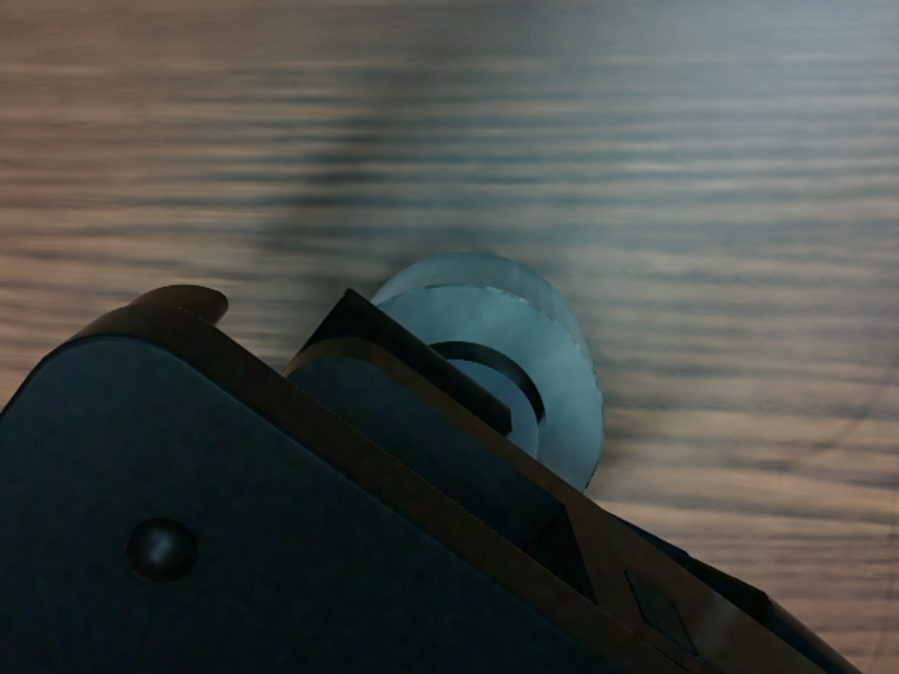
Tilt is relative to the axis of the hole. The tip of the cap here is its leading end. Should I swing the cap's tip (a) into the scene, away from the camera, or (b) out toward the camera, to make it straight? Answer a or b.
a
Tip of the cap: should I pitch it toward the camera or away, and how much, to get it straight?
Away, 12°
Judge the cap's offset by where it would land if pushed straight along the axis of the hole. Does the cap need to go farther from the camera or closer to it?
Farther from the camera, by 1.8 mm.
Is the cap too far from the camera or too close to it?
Too close to the camera, by 1.8 mm.
